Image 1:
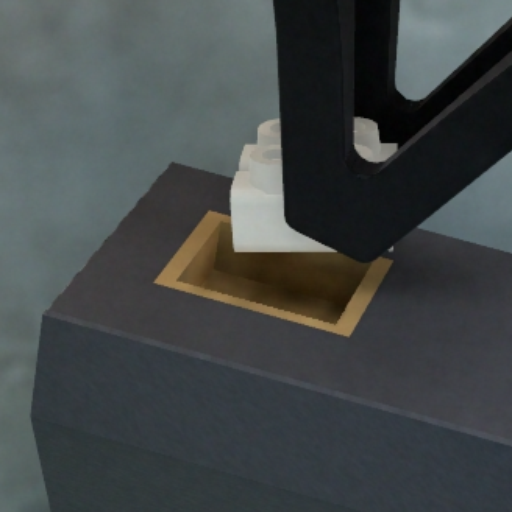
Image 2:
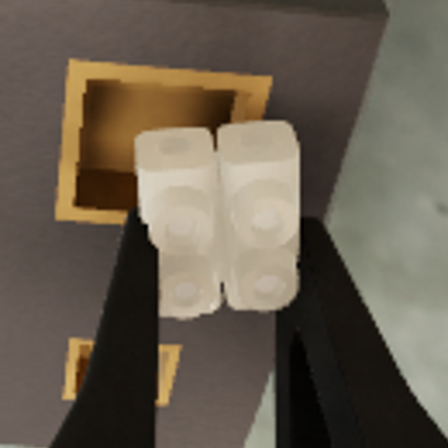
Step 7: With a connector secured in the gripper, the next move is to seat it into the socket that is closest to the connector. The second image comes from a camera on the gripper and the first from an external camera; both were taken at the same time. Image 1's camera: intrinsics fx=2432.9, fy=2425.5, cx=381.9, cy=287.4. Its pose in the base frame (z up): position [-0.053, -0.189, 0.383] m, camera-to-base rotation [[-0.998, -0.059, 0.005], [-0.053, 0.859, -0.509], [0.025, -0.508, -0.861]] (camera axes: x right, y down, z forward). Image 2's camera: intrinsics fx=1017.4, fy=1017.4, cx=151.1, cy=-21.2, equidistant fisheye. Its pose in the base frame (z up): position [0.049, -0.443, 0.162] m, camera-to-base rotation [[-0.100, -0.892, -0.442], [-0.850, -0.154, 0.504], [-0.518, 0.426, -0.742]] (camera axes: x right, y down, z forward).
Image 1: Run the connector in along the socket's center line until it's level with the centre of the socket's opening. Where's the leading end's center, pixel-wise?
(314, 254)

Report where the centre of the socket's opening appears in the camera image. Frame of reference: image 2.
(157, 153)

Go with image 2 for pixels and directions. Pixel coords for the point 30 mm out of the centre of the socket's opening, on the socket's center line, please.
(161, 324)

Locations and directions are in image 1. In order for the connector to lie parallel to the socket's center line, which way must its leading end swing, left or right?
left

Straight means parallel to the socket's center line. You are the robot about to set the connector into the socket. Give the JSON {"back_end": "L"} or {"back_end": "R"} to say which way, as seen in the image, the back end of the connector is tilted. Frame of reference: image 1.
{"back_end": "L"}

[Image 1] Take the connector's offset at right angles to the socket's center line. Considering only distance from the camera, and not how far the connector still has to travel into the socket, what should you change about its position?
Move it closer to the camera

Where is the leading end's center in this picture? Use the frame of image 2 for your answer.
(215, 198)

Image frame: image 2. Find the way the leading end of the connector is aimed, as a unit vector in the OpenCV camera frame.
[-0.04, -0.36, 0.93]

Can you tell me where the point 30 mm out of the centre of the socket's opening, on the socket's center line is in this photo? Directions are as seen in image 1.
(307, 92)

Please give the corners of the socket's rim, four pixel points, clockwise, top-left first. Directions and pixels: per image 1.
(221, 221), (372, 262), (335, 324), (176, 280)

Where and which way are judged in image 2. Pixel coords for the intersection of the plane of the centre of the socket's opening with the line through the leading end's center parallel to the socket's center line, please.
(214, 175)

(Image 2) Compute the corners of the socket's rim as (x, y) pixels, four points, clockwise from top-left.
(85, 77), (250, 91), (221, 218), (73, 207)

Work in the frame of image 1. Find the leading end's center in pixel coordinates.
(318, 228)

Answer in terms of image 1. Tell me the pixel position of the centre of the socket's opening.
(276, 271)

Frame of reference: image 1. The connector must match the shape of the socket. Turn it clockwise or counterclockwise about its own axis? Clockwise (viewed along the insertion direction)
clockwise

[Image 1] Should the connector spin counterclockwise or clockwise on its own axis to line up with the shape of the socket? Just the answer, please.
clockwise

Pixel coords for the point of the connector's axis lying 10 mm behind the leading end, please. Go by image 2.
(222, 240)

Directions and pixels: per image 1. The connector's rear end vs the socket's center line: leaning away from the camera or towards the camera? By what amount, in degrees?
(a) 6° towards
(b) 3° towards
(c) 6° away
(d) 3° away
d

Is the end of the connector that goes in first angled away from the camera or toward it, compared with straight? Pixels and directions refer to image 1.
toward

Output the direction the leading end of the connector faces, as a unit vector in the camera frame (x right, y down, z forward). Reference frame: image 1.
[0.04, 0.90, 0.43]

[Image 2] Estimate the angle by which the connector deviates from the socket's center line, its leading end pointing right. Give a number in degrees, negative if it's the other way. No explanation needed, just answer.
-2

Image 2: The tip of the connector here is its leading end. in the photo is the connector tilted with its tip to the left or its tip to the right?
left
